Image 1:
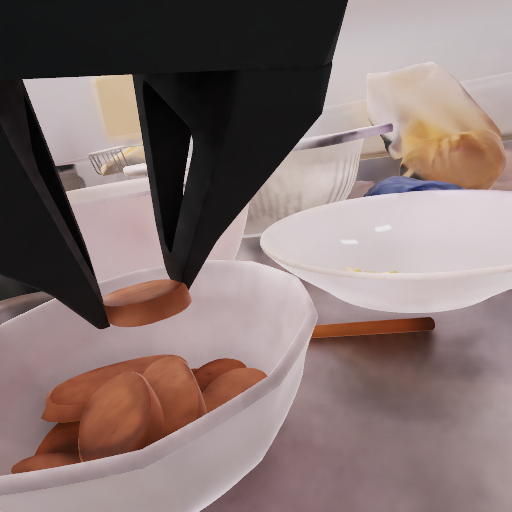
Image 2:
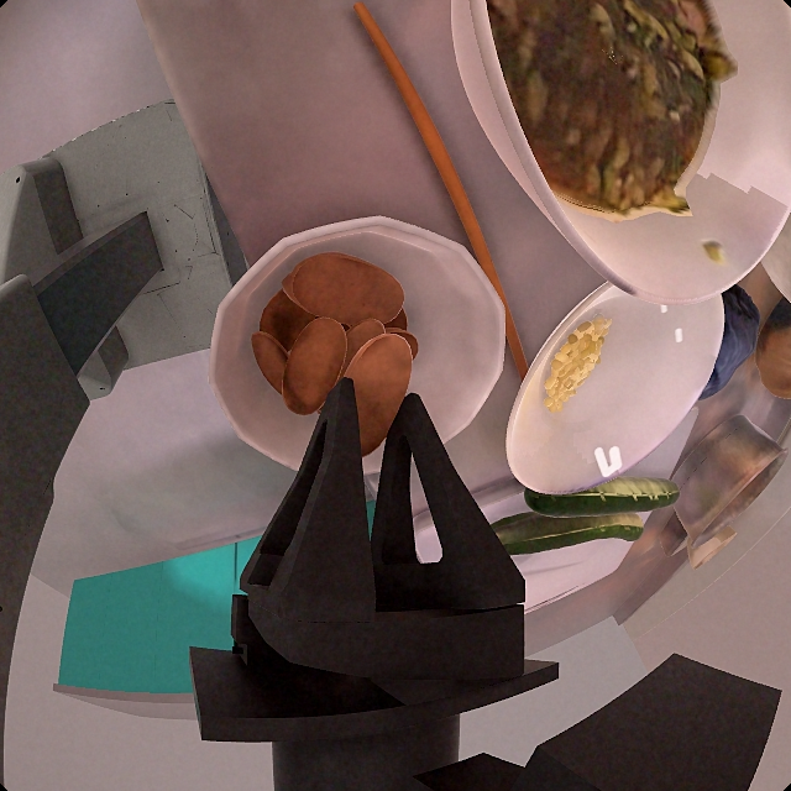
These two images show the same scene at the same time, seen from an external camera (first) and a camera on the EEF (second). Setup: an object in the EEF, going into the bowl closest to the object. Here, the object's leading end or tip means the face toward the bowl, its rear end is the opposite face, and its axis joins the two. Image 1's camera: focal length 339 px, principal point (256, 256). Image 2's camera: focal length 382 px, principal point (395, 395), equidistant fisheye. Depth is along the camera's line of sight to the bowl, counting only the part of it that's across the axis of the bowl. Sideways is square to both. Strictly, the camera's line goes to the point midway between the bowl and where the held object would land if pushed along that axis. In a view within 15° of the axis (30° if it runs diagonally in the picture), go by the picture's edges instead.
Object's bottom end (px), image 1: (146, 307)
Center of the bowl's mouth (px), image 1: (138, 319)
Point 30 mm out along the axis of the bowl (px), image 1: (113, 232)
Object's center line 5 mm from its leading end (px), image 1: (141, 292)
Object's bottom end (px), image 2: (367, 399)
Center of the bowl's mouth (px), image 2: (365, 375)
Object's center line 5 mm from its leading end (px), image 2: (370, 405)
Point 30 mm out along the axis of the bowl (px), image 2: (381, 430)
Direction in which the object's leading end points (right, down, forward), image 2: [-0.31, -0.43, 0.85]
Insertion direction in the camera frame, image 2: [-0.23, -0.61, 0.76]
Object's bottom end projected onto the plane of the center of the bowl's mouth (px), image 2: (364, 390)
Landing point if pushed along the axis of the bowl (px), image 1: (150, 323)

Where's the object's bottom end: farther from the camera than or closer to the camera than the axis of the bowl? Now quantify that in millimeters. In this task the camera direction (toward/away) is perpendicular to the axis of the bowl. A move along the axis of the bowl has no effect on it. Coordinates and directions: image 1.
6.1 mm closer

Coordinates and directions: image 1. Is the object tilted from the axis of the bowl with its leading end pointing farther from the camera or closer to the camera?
Closer

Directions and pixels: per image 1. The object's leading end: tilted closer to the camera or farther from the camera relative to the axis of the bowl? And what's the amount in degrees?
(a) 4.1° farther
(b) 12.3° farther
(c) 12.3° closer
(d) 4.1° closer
c
